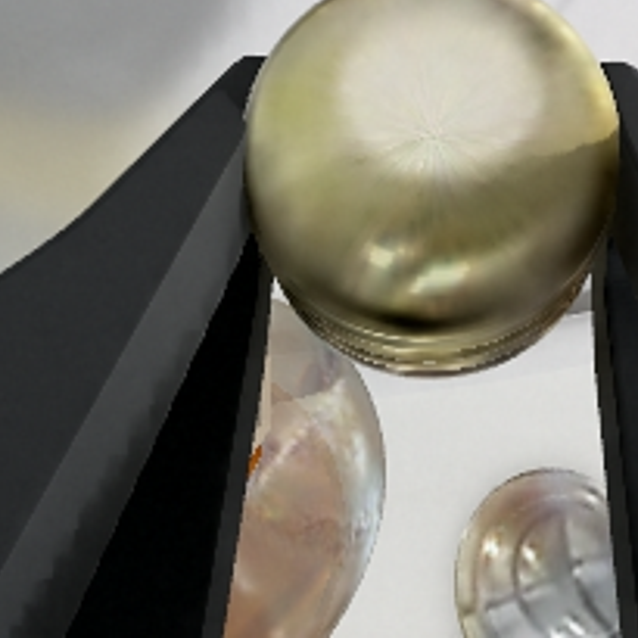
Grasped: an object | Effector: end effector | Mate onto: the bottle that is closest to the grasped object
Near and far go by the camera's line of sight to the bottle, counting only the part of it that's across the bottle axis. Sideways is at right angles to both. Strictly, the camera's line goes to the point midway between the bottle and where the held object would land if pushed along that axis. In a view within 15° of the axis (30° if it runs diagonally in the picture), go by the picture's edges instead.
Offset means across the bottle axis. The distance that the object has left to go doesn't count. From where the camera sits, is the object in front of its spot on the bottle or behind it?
in front
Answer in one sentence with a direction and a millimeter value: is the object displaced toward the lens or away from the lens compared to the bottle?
It is displaced 3 mm toward the lens.
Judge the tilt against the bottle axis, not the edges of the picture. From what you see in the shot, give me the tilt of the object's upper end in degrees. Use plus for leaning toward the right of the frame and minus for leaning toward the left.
-9°
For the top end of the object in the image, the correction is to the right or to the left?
right
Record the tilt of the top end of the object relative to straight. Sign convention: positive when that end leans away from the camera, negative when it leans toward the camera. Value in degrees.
-17°
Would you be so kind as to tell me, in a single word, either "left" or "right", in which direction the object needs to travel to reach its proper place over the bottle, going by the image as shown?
left
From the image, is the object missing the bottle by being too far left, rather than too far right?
No
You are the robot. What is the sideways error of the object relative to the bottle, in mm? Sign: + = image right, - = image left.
+11 mm
